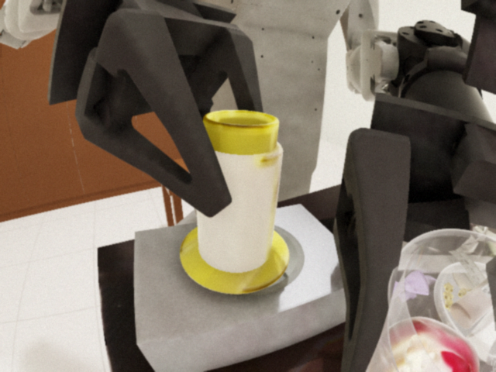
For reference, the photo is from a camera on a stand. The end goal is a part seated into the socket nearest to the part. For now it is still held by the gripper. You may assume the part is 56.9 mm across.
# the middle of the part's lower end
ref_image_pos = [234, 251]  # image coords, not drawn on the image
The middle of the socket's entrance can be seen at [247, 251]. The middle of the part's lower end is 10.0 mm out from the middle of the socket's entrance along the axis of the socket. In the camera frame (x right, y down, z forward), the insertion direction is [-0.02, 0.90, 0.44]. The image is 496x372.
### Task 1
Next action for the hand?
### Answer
Swing the part's upper end 3° left, pivoting on its leading end. Move the part 0.69 cm right and 1.14 cm away from the camera. Then push it straight in.
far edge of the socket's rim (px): [246, 223]
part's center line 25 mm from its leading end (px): [237, 211]
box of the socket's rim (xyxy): [196, 223, 297, 289]
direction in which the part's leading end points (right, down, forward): [-0.07, 0.89, 0.46]
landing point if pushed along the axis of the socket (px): [234, 265]
